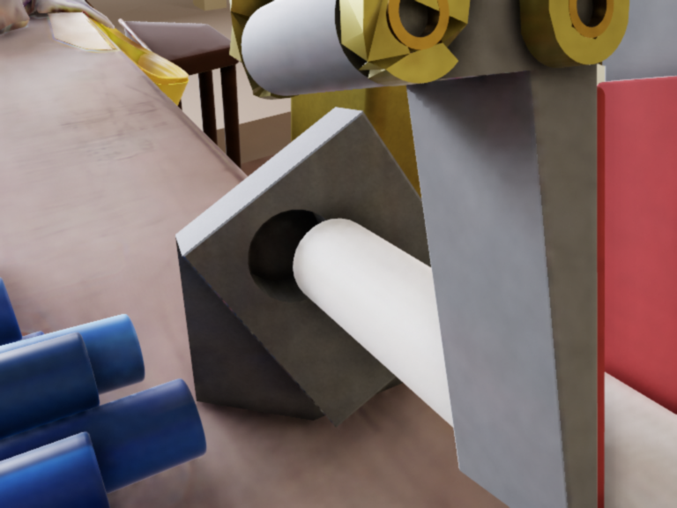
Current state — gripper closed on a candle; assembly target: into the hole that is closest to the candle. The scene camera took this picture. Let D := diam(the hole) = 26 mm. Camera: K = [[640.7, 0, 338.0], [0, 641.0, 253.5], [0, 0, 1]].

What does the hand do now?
Swing the candle's rear end 10 deg to the left and 6 deg toward the top of the picture, pivoting on its leading end. Shift the candle 8.4 mm to the left. Then guide it straight in.
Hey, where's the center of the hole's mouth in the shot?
(295, 256)
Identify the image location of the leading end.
(331, 258)
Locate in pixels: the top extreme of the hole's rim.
(294, 209)
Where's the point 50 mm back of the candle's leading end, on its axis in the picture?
(444, 342)
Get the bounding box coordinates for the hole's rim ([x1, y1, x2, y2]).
[248, 209, 341, 301]
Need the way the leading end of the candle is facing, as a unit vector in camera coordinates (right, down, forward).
[-0.47, -0.34, 0.81]
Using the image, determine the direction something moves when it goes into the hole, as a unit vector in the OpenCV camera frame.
[-0.31, -0.25, 0.92]
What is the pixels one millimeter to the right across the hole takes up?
3.6
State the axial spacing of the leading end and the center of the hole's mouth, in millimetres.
5.5 mm
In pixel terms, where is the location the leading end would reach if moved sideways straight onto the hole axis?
(300, 262)
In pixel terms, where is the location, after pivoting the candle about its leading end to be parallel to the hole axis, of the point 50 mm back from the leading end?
(406, 325)
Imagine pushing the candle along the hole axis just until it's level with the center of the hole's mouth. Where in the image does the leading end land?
(325, 253)
